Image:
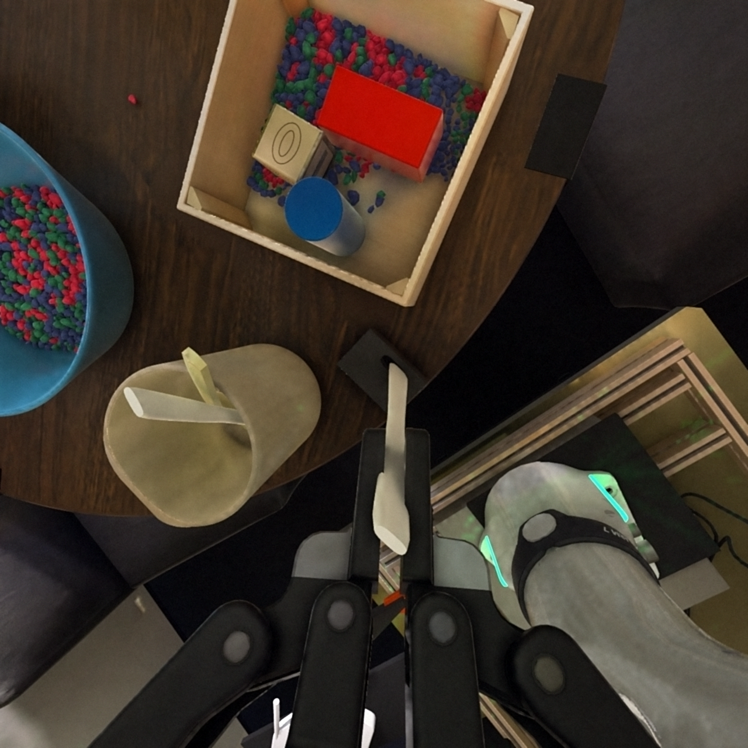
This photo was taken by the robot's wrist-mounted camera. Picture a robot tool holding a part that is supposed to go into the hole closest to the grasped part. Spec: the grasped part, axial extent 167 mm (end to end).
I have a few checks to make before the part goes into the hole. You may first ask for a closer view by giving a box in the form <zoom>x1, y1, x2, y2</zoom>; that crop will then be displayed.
<zoom>360, 320, 460, 420</zoom>
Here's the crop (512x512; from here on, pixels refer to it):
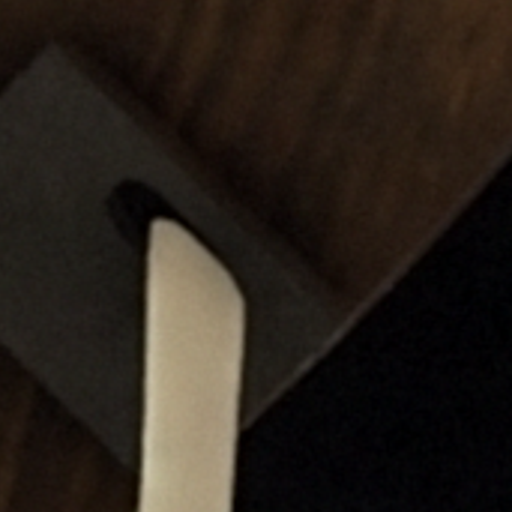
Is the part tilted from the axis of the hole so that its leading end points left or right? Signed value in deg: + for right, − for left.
-5
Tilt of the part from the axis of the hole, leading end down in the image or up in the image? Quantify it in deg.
Up, 1°
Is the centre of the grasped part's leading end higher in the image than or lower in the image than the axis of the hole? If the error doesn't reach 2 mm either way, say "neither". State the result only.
neither
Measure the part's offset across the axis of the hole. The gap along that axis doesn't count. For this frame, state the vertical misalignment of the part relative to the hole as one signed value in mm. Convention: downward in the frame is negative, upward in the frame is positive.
-1.3 mm
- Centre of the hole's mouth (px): (167, 243)
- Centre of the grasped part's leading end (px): (197, 257)
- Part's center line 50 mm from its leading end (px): (193, 359)
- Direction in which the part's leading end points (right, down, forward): [0.07, -0.21, 0.97]
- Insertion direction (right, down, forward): [0.17, -0.18, 0.97]
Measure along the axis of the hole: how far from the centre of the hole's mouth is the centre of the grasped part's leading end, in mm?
Can't tell exactly when looking along the axis: roughly 0 to 6 mm. A look from the side would settle it.
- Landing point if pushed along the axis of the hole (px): (199, 254)
